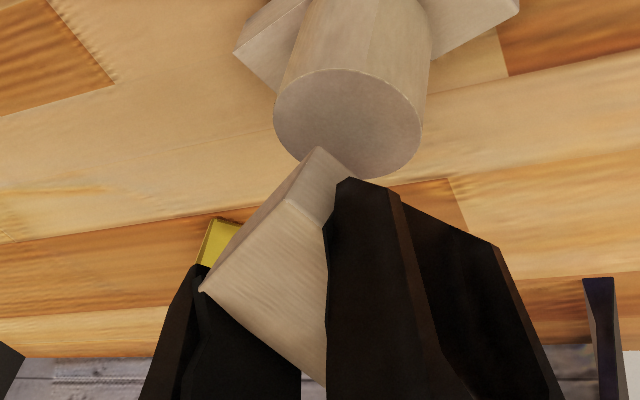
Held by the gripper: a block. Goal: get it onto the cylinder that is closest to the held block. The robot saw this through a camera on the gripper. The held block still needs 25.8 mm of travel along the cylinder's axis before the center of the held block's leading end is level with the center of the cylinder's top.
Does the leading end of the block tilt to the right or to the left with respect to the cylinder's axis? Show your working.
Leading end at (341,249)
10 mm back along its center line: (321,289)
If it were straight, that would be at (331,299)
The difference has a component of 12.3 px to the left
At about 6.27 px/mm, that's 12.3 / 6.27 = 2.0 mm
Its back end leans asin(2.0 / 10) = 12° that way, so its leading end points to the right
Answer: Right

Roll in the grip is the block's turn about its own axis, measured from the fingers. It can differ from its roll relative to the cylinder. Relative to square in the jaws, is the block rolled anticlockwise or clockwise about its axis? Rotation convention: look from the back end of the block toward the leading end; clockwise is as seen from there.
Anticlockwise

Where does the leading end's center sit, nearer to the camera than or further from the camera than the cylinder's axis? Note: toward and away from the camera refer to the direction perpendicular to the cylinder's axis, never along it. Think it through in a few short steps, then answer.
Leading end at (341,249), cylinder at (345,130)
Gap along the axis ≈ 25.8 mm
Pushed straight on, it lands at (362,142)
Its miss has a component of 9.0 px further from the camera
Scale that way ≈ 3.64 px/mm
Offset = 9.0 / 3.64 = 2.5 mm
Answer: Further

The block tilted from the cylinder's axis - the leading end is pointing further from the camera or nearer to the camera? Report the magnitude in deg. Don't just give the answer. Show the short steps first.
Leading end at (341,249)
10 mm back along its center line: (321,289)
If it were straight, that would be at (331,299)
The difference has a component of 5.7 px nearer to the camera
At about 3.17 px/mm, that's 5.7 / 3.17 = 1.8 mm
Its back end leans asin(1.8 / 10) = 10° that way, so its leading end points further from the camera
Answer: Further, 10 degrees

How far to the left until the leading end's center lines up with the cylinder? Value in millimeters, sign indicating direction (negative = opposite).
3.8

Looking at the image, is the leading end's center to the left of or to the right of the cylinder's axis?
Right

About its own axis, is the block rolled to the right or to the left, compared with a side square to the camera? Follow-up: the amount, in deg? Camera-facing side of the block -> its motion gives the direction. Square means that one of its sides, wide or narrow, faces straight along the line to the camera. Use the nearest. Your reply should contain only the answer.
Right, 17 degrees

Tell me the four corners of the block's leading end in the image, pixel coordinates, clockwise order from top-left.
(319,140), (468,264), (359,335), (232,235)

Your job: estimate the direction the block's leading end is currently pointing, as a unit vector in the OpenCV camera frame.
[0.35, -0.58, 0.73]
